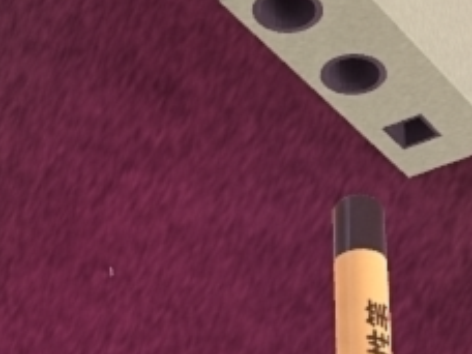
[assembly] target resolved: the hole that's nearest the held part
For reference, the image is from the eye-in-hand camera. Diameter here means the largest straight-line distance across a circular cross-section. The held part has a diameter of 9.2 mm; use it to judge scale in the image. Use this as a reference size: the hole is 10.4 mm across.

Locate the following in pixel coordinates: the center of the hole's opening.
(353, 74)

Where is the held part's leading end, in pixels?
(358, 206)

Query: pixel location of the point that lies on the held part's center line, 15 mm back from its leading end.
(361, 278)

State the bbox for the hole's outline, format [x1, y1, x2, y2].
[326, 58, 380, 90]

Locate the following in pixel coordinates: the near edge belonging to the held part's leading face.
(357, 191)

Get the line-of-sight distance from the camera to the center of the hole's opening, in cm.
28.6 cm

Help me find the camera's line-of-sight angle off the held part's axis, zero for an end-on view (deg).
56

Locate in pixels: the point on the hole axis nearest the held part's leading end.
(357, 218)

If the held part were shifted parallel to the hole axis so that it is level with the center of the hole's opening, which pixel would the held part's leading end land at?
(353, 61)

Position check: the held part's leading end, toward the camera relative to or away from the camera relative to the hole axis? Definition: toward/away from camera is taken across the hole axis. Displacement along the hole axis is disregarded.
Toward

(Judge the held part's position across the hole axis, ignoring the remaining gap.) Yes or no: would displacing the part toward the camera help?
No
